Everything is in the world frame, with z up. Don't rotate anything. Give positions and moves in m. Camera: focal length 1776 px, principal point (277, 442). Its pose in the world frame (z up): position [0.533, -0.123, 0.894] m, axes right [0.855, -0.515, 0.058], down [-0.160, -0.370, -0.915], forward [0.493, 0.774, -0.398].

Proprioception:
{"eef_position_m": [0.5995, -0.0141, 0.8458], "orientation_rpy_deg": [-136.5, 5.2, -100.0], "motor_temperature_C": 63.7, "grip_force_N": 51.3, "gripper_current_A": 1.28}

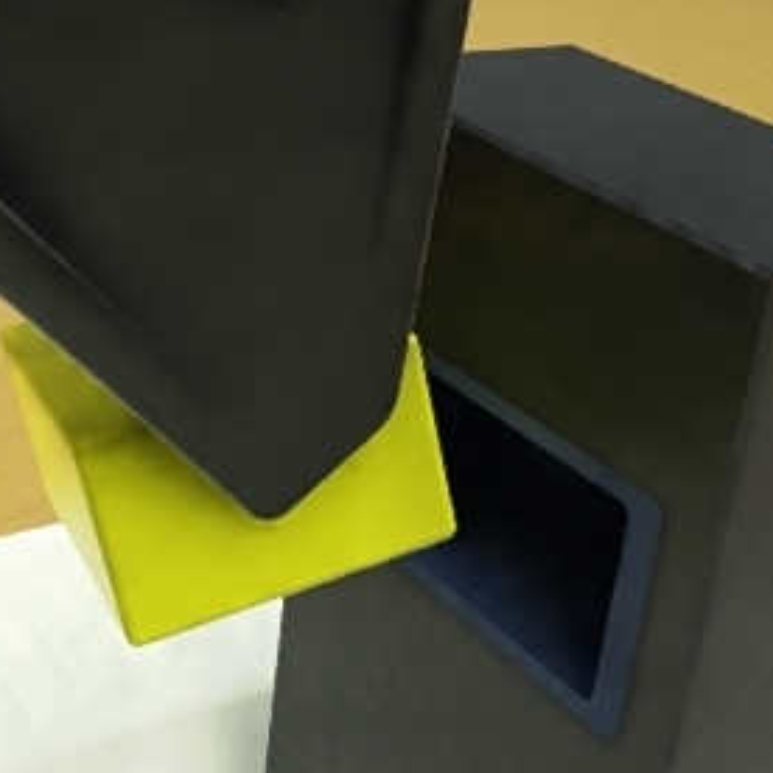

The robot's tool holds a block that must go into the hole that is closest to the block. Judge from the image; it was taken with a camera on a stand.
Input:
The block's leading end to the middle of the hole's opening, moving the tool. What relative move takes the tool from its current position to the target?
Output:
[0.0080, -0.0061, -0.0105]
